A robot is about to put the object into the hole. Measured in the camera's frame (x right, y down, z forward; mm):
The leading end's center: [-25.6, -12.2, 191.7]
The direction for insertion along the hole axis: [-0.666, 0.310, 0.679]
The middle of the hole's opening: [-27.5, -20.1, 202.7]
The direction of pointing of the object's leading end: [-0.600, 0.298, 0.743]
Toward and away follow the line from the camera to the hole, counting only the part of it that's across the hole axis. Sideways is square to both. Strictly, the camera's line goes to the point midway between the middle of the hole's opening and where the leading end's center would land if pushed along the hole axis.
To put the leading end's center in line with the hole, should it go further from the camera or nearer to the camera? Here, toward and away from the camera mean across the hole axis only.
Further
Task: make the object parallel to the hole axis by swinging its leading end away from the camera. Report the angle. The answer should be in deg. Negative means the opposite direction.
-5
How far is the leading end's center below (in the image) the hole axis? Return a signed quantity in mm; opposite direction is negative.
6.1
